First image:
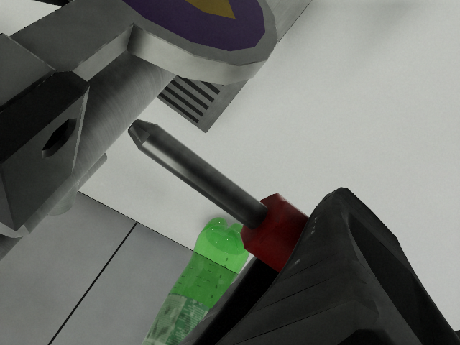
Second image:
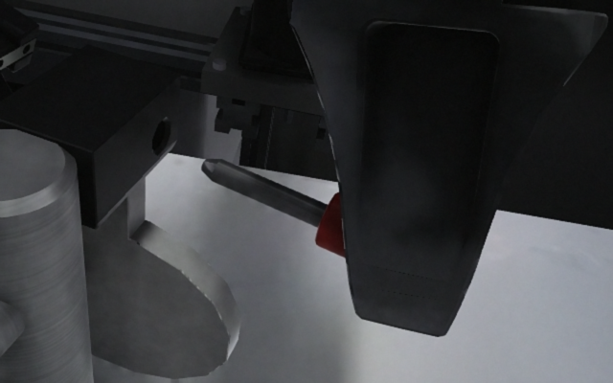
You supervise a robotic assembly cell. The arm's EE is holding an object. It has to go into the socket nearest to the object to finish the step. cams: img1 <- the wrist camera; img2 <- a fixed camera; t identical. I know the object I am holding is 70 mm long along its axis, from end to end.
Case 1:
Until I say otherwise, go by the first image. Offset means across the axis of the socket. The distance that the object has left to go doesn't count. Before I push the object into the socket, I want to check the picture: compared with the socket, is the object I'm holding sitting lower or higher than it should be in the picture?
higher
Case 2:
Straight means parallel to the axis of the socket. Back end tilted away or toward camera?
away
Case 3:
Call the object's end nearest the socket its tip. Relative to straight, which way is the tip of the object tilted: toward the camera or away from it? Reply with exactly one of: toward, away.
toward
